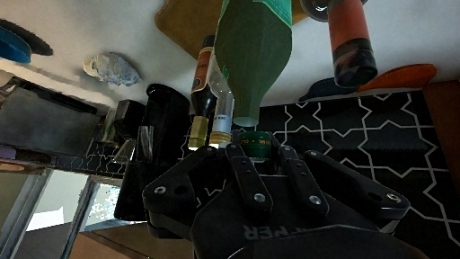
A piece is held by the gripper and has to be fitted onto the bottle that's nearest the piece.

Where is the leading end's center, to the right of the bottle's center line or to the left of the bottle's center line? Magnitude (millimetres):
right, 9.1 mm
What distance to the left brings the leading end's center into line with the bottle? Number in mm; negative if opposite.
9.1
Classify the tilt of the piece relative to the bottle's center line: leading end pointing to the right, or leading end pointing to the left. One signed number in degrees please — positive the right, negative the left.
-4
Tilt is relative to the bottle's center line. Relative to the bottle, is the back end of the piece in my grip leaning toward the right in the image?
Yes
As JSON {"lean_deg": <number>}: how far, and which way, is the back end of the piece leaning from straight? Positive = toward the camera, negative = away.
{"lean_deg": -4}
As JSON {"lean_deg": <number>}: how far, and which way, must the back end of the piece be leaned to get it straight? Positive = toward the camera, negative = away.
{"lean_deg": 4}
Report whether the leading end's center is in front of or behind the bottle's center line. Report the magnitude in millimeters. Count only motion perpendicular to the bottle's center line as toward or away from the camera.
Unclear from this view: somewhere between 6.0 mm in front and 5.0 mm behind. A closer look or another angle would help.
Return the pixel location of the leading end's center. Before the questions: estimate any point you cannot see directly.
(254, 134)
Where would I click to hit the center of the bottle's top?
(245, 122)
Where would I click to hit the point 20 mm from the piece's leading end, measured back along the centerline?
(254, 155)
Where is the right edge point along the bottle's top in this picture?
(258, 123)
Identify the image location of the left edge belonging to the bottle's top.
(232, 121)
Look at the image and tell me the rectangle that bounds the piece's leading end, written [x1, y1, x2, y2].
[237, 130, 270, 138]
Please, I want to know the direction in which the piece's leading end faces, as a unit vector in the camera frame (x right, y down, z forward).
[0.04, -0.96, 0.26]
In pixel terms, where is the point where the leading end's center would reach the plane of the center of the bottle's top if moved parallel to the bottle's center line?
(254, 123)
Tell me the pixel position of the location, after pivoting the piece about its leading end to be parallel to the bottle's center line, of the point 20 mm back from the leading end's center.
(252, 155)
